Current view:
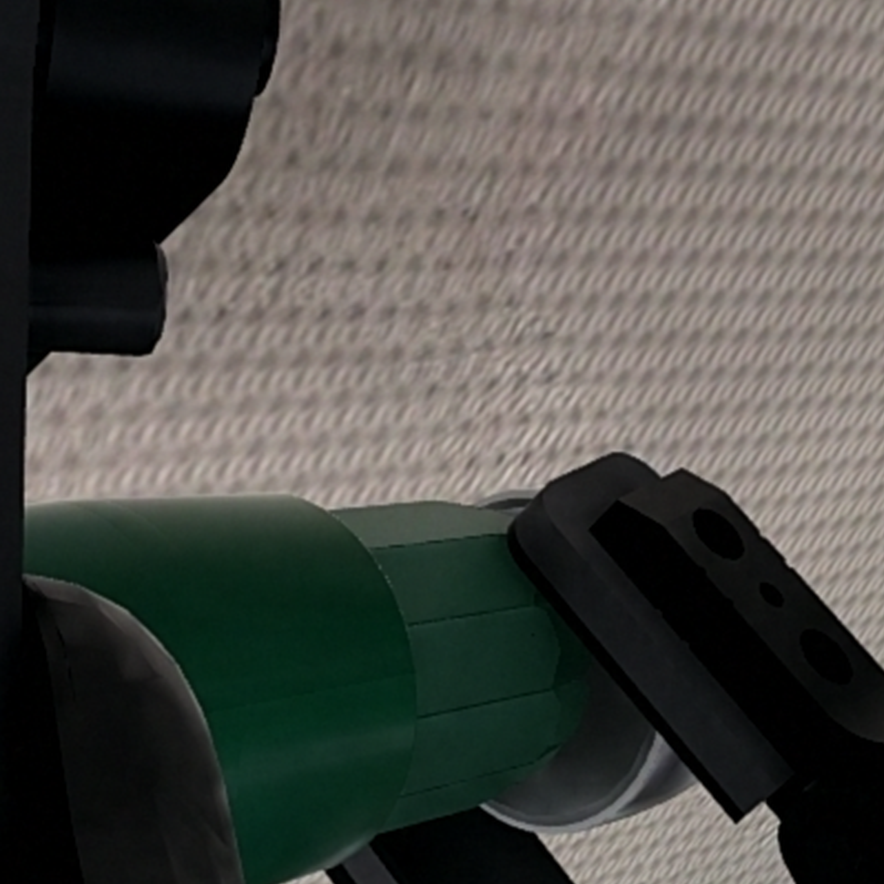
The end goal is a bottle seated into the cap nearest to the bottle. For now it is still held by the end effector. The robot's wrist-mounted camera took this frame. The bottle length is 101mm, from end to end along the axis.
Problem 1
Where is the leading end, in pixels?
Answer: [487, 643]

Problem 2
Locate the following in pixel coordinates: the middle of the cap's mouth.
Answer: [529, 661]

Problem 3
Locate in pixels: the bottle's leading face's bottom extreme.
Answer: [514, 781]

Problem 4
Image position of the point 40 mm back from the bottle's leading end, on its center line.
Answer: [214, 692]

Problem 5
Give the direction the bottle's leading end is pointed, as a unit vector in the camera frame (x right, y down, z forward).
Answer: [0.67, 0.00, 0.74]

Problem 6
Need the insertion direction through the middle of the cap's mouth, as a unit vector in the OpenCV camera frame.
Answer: [0.67, 0.00, 0.74]

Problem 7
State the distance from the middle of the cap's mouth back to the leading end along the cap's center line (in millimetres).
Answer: 7 mm

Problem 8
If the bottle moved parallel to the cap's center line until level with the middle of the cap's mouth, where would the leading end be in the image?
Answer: [525, 636]

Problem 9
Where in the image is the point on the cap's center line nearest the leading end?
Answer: [492, 669]

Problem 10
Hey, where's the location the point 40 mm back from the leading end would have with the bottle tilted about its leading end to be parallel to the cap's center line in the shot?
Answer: [214, 695]

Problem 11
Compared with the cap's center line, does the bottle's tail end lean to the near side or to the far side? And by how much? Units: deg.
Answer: 0 degrees

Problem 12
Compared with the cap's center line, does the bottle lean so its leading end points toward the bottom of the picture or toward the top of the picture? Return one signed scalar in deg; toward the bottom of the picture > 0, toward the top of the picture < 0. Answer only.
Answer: 0
